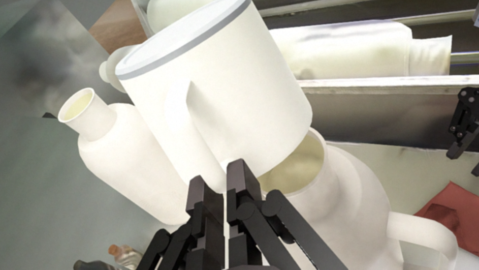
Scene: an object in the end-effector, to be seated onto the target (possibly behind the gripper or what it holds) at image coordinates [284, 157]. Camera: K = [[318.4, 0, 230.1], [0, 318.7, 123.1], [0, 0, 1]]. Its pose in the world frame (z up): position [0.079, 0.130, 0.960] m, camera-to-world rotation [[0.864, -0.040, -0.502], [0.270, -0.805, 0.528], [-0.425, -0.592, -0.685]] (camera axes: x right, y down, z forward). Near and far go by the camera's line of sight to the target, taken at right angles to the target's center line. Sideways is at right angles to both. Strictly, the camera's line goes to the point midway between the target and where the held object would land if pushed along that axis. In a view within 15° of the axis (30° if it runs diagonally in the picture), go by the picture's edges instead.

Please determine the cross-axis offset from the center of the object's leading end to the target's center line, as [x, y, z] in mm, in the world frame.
[11.4, 10.7, 0.0]
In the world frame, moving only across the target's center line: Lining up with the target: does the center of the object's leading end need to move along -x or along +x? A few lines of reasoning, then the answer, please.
Move right ≈ 15.6 mm, along [0.77, 0.64, 0.00]
Move farther from the camera ≈ 1.0 mm, along [-0.64, 0.77, 0.00]
x: 15.6 × 0.77 + 1.0 × -0.64 = 11.4 mm
Answer: +x
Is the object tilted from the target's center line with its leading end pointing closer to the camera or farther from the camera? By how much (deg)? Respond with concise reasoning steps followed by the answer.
If it were straight, the object would be seen about 44° from end-on
It's seen about 62° from end-on
Its top leans 62 - 44 = 18° farther from the camera, so its leading end points closer to the camera
Answer: closer, 18°
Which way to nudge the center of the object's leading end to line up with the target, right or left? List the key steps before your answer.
Leading end at [242, 136], target at [284, 157]
Gap along the axis ≈ 43.9 mm
Pushed straight on, it lands at [266, 170]
Its miss has a component of 21.6 px left
Scale that way ≈ 1.38 px/mm
Offset = 21.6 / 1.38 = 15.7 mm
Answer: right
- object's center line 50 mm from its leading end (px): [202, 68]
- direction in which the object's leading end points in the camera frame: [0.47, 0.77, 0.43]
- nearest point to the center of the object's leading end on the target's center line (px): [262, 121]
